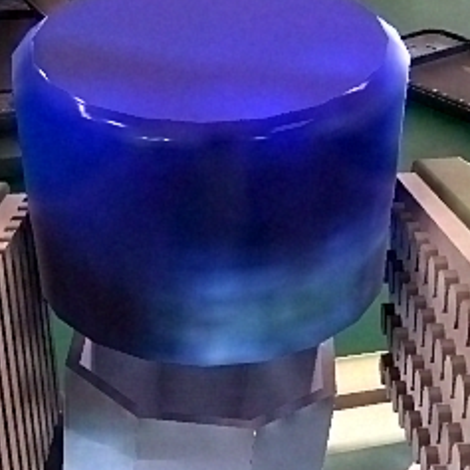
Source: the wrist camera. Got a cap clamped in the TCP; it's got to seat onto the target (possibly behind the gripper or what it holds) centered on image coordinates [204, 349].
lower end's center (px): (210, 259)
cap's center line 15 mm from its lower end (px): (209, 113)
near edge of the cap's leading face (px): (201, 366)
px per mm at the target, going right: 9.8
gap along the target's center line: 8.9 mm
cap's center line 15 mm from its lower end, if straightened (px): (225, 106)
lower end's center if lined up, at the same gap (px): (212, 270)
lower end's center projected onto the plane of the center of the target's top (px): (202, 338)

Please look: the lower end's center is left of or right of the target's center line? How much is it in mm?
0.3 mm left

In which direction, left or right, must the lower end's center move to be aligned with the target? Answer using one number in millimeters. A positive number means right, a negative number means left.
0.3

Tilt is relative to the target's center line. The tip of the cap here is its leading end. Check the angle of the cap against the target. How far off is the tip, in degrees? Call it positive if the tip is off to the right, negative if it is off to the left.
+5°

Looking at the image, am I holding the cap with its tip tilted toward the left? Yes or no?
No

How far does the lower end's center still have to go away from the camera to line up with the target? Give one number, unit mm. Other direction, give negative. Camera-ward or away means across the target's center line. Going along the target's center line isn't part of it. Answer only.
-2.2

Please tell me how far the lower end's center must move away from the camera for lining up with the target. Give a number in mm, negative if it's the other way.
-2.2

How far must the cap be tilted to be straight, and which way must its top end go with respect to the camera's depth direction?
6 degrees, top end away from the camera

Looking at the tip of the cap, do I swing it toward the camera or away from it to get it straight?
Toward
